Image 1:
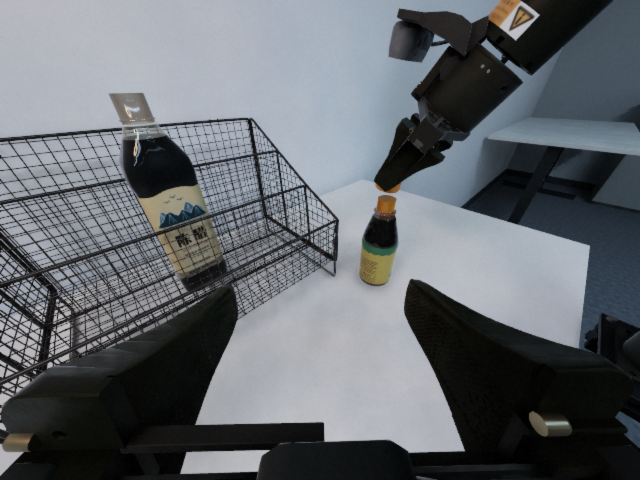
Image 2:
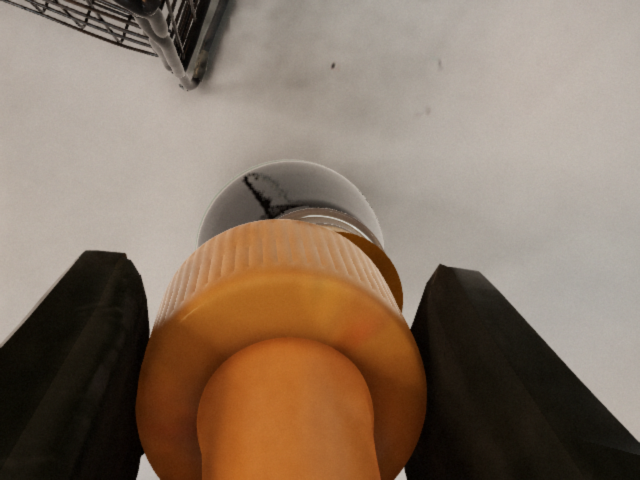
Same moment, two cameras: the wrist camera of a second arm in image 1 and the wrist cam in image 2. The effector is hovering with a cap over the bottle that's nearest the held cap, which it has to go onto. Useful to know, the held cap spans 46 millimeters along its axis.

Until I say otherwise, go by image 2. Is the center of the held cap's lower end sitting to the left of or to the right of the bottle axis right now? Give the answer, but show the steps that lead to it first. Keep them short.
Leading end at [278, 332], bottle at [333, 303]
Gap along the axis ≈ 20.3 mm
Pushed straight on, it lands at [268, 300]
Its miss has a component of 64.8 px left
Scale that way ≈ 5.76 px/mm
Offset = 64.8 / 5.76 = 11.2 mm
=> Left

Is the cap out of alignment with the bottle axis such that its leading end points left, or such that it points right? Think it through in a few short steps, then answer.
Leading end at [278, 332]
20 mm back along its center line: [286, 415]
If it were straight, that would be at [295, 385]
The difference has a component of 9.6 px left
At about 10.11 px/mm, that's 9.6 / 10.11 = 0.9 mm
Its back end leans asin(0.9 / 20) = 3° that way, so its leading end points right
=> Right

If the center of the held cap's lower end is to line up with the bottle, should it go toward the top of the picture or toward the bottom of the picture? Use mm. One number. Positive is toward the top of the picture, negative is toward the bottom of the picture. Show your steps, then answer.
Leading end at [278, 332], bottle at [333, 303]
Gap along the axis ≈ 20.3 mm
Pushed straight on, it lands at [268, 300]
Its miss has a component of 5.0 px toward the top of the picture
Scale that way ≈ 5.71 px/mm
Offset = 5.0 / 5.71 = 0.9 mm
=> -0.9

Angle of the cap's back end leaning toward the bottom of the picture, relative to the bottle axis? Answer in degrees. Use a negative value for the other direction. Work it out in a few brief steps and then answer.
Leading end at [278, 332]
20 mm back along its center line: [286, 415]
If it were straight, that would be at [295, 385]
The difference has a component of 30.0 px toward the bottom of the picture
At about 9.79 px/mm, that's 30.0 / 9.79 = 3.1 mm
Its back end leans asin(3.1 / 20) = 9° that way, so its leading end points toward the top of the picture
=> 9
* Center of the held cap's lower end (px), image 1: [386, 187]
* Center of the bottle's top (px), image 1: [387, 198]
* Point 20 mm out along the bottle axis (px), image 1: [389, 184]
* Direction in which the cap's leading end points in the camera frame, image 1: [-0.10, 0.75, 0.66]
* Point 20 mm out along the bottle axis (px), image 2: [359, 334]
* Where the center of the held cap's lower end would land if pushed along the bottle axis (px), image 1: [384, 201]

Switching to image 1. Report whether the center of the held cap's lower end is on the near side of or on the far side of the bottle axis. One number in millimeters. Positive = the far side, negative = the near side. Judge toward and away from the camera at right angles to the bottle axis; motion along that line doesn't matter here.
-10.9

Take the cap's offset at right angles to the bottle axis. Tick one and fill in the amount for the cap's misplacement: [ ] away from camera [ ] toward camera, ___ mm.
Toward camera, 10.9 mm
